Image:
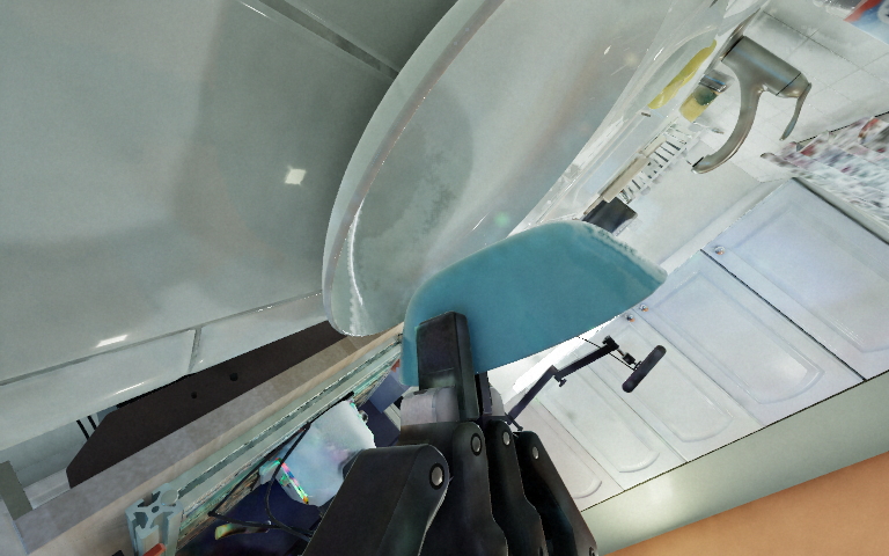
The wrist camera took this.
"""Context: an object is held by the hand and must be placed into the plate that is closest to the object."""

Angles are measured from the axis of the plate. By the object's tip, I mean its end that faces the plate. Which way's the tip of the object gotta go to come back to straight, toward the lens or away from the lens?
Away
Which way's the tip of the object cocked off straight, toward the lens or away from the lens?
Toward
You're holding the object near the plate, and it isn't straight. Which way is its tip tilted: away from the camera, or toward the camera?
toward
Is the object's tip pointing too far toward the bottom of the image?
No
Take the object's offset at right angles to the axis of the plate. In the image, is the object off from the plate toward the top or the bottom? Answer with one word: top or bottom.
bottom
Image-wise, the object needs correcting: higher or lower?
Higher
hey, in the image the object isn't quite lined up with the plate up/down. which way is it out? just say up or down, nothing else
down
